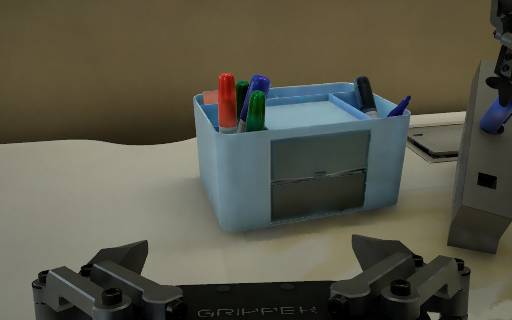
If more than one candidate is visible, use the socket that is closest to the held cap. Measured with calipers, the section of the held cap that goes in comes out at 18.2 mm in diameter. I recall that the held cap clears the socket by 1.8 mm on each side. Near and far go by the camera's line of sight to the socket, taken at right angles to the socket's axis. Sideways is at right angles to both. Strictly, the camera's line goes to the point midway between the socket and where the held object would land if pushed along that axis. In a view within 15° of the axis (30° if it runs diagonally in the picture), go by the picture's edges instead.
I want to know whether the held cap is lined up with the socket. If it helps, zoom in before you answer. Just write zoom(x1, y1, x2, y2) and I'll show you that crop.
zoom(412, 70, 512, 170)
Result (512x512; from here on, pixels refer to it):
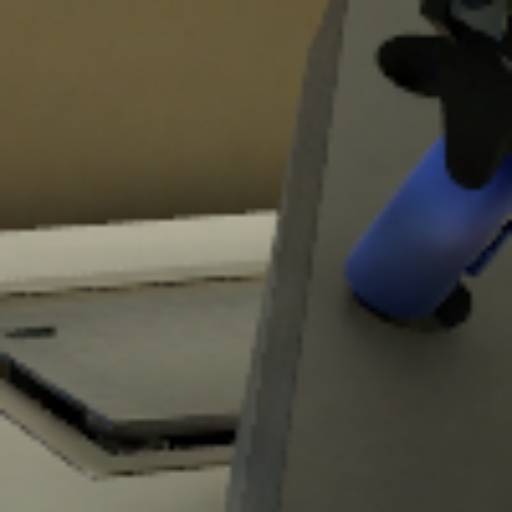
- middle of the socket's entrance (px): (410, 291)
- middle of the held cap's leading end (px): (392, 281)
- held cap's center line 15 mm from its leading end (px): (431, 231)
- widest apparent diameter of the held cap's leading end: 104 px
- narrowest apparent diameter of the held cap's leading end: 69 px
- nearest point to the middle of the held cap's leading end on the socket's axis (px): (416, 280)
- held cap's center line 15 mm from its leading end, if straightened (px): (421, 222)
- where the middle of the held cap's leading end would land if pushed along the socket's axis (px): (386, 292)
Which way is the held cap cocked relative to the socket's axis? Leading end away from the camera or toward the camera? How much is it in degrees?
away, 5°
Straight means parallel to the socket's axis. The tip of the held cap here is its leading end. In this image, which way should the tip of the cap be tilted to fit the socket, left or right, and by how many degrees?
Right, 8 degrees
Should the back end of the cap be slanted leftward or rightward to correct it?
It should be slanted leftward.
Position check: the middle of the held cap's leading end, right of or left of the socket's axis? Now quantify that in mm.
left, 3.6 mm
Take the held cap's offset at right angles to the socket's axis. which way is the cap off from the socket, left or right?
left
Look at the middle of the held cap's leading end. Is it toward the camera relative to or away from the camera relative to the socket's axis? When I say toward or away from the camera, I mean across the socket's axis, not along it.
toward
